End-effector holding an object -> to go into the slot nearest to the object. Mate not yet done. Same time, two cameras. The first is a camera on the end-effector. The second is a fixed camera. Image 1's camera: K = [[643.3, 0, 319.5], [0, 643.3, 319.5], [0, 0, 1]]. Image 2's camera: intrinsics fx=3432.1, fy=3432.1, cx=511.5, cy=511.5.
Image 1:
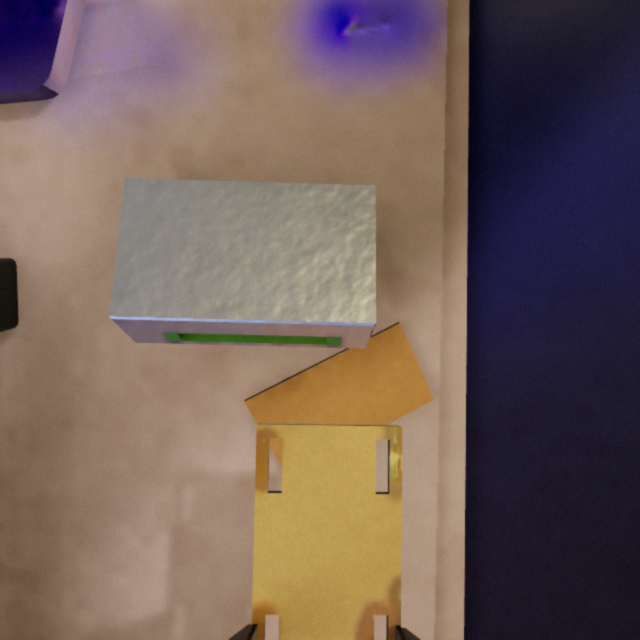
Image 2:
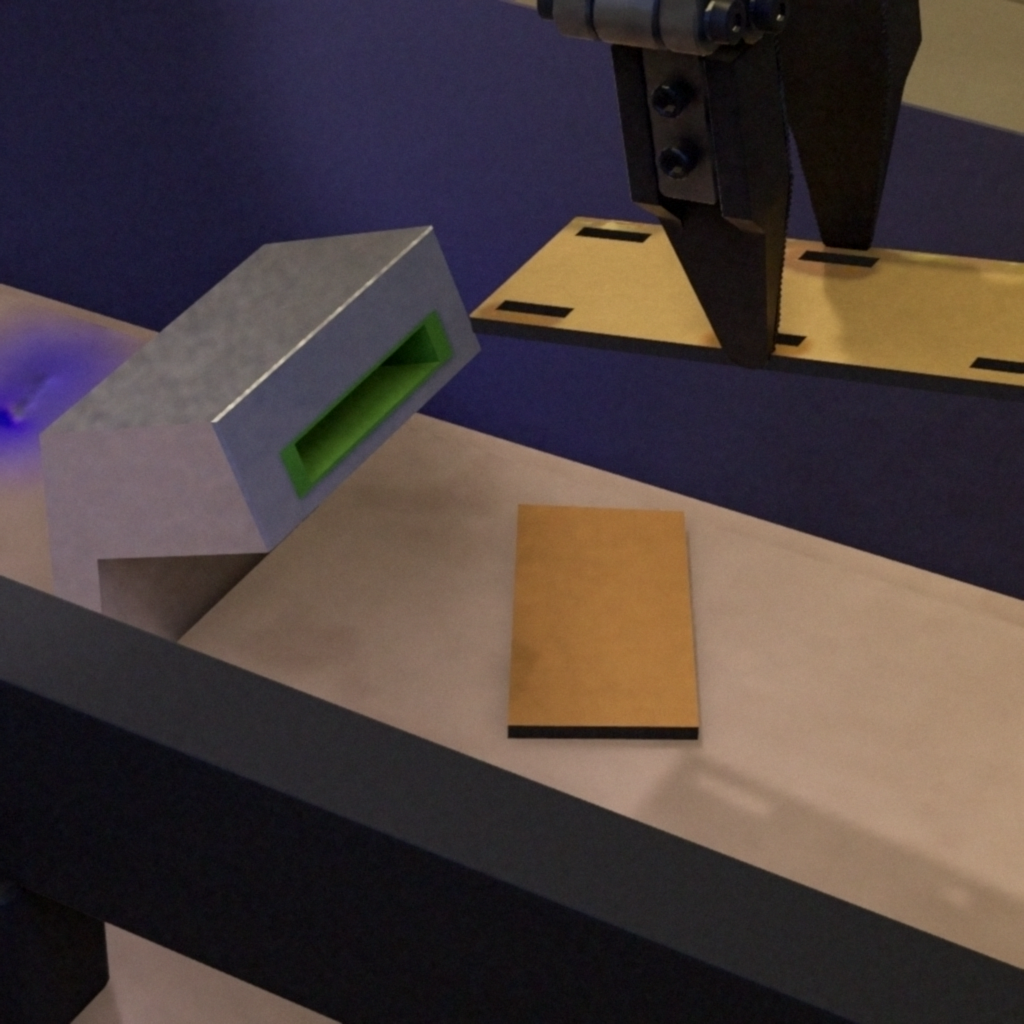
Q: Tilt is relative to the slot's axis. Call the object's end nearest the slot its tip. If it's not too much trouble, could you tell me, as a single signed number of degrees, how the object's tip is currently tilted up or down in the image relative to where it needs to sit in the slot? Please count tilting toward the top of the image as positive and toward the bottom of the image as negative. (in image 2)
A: +10°
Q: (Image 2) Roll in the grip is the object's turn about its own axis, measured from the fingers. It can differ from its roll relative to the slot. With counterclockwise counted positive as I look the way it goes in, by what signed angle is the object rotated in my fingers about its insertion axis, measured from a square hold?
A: -2°
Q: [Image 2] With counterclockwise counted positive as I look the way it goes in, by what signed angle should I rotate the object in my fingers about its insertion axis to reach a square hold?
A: 2°
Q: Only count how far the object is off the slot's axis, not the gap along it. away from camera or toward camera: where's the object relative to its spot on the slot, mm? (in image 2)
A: away from camera, 13.9 mm
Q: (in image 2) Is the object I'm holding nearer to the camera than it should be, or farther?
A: It's farther than it should be.
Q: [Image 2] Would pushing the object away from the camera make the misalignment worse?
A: Yes
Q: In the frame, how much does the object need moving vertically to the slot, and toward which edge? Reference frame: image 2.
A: 18.9 mm, toward the bottom edge
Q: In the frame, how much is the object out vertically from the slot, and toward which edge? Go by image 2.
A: 18.9 mm, toward the top edge
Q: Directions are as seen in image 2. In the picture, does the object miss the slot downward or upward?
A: It misses upward in the picture.
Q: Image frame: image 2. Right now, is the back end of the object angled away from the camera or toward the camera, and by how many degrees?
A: Away from the camera, 6 degrees
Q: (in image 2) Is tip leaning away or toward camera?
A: toward
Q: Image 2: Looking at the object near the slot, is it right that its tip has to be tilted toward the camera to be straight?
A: No
